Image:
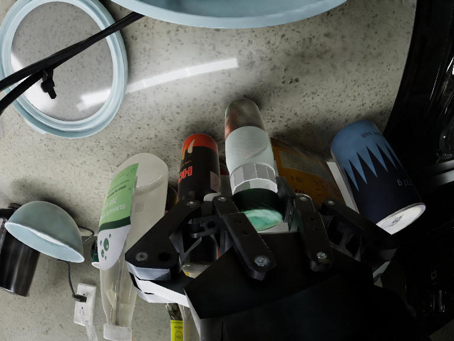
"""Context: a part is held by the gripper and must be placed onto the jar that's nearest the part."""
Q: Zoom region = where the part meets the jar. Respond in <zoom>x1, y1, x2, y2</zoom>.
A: <zoom>200, 140, 300, 240</zoom>
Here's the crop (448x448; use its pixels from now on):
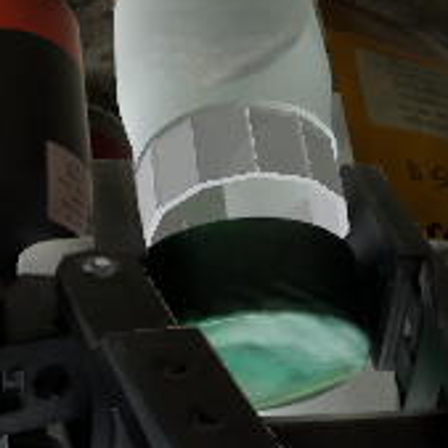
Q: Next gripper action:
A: Move the part 2.1 mm right and 6.4 mm closer to the camera. Then push it straight on.
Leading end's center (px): (241, 280)
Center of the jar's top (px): (246, 235)
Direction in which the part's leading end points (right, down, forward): [-0.03, -0.78, 0.62]
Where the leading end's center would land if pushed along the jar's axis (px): (237, 257)
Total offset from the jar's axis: 6.8 mm
